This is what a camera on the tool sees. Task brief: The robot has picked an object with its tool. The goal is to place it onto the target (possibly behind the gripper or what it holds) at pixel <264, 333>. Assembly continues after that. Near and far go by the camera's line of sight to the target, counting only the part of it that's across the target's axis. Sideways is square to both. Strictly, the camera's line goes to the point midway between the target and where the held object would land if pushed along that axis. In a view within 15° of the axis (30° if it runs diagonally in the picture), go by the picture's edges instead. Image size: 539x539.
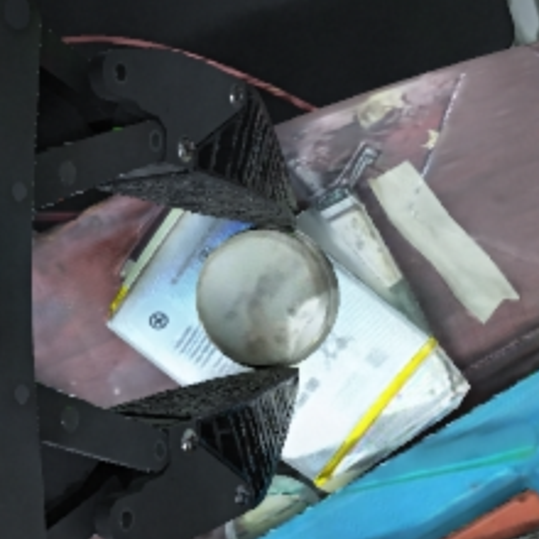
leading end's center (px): (271, 297)
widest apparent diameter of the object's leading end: 140 px
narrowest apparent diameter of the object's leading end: 135 px
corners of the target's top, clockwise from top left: (219, 162), (436, 342), (315, 484), (103, 324)
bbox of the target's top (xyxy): [103, 162, 436, 484]
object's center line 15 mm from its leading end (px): (264, 297)
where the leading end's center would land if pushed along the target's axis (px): (276, 287)
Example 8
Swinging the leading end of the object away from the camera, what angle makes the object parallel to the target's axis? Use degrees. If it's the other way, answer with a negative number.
-12
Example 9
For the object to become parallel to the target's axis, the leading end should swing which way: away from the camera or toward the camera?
toward
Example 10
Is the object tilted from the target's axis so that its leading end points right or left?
right
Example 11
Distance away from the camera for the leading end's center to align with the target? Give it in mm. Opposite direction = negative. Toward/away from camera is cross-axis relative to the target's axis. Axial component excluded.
15.6
